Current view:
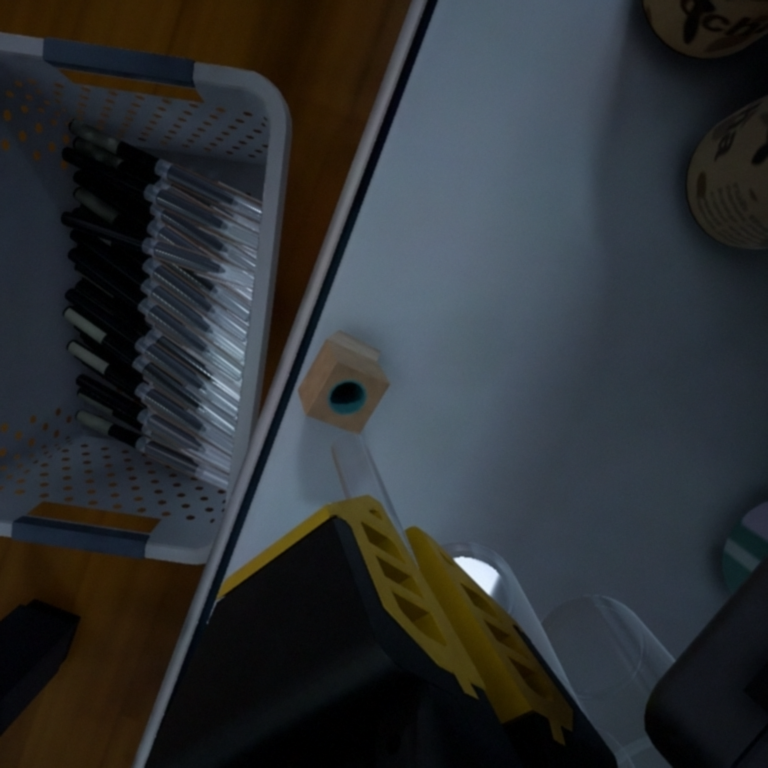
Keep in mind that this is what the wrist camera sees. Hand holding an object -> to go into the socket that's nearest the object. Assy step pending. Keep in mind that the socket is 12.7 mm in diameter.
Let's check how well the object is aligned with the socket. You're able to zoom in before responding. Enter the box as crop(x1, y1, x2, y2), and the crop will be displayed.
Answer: crop(230, 330, 430, 530)
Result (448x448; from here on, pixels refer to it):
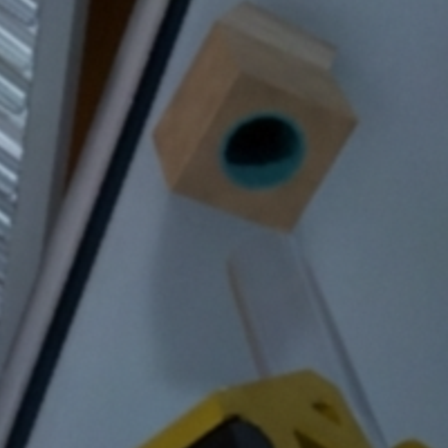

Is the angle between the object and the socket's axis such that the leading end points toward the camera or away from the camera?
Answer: away

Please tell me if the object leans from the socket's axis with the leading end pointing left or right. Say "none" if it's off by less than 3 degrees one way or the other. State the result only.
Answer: none

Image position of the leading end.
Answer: (264, 258)

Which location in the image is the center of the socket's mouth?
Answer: (263, 151)

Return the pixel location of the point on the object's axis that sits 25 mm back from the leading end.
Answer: (299, 353)

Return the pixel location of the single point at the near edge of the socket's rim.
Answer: (250, 119)

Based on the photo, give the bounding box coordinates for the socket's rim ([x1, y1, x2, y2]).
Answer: [224, 116, 300, 185]

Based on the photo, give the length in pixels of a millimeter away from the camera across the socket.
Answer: 5.3

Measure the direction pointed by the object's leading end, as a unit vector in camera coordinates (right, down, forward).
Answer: [-0.23, -0.40, 0.89]

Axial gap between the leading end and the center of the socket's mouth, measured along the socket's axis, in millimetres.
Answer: 26.6 mm

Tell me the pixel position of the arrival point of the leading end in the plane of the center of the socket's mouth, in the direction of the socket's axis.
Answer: (229, 169)

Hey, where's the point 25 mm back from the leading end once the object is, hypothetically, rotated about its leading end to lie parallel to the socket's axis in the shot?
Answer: (304, 362)

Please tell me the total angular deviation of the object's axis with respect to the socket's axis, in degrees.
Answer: 4 degrees
